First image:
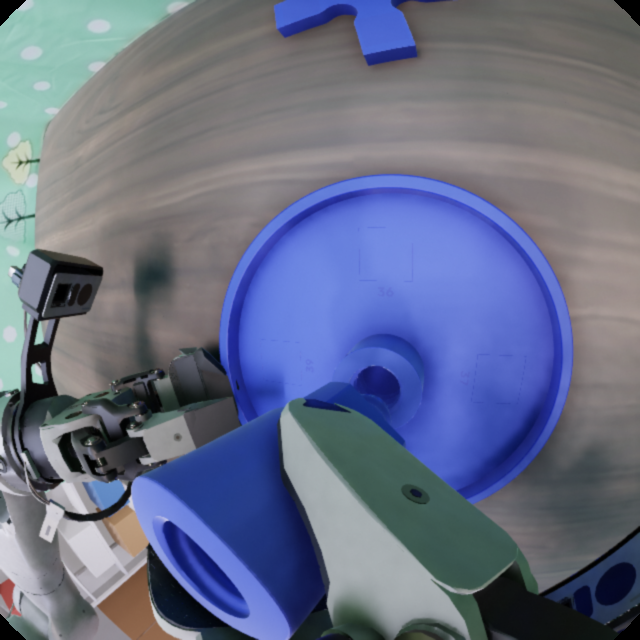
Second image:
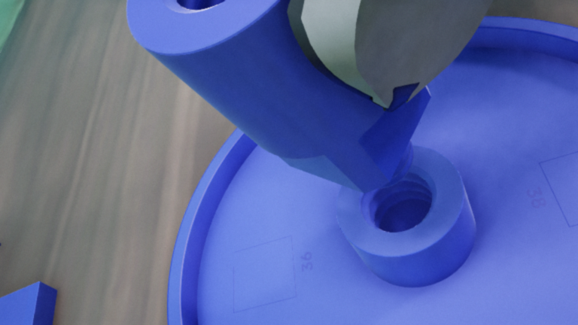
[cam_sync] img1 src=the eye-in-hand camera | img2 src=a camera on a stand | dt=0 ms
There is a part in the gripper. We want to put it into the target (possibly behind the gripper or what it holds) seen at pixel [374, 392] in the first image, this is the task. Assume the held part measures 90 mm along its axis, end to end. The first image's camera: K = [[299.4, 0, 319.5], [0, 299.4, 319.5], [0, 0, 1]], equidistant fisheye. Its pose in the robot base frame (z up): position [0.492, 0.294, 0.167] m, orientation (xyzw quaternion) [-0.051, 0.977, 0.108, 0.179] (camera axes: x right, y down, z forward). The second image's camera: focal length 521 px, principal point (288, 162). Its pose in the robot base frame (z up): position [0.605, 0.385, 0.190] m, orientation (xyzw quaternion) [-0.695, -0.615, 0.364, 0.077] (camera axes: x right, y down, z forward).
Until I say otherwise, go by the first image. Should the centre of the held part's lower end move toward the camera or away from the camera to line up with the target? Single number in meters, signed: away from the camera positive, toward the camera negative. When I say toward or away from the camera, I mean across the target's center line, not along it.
-0.001
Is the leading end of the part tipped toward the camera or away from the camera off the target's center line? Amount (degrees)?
2° away
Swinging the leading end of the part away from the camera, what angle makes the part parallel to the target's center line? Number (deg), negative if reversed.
-2
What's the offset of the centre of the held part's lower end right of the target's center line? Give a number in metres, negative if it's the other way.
0.002
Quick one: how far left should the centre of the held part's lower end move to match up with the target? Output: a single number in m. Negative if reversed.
0.002
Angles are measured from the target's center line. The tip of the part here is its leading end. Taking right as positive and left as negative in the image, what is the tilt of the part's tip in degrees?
9°
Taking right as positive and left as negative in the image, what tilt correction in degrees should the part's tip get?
-9°
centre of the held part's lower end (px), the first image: (369, 412)
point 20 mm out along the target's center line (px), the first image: (364, 412)
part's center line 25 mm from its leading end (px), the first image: (344, 439)
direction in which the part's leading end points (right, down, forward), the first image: [0.49, -0.10, 0.87]
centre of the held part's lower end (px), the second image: (384, 163)
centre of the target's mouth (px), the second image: (396, 198)
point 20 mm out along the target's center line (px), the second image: (379, 165)
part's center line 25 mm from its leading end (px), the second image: (354, 126)
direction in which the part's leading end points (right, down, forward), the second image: [0.47, 0.42, 0.78]
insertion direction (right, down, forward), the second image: [0.41, 0.56, 0.72]
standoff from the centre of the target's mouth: 0.018 m
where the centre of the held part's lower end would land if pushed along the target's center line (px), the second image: (399, 192)
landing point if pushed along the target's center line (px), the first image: (377, 394)
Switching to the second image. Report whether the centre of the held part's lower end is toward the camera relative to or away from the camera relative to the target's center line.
away
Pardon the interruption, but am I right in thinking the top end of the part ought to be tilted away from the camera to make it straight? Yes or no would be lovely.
Yes
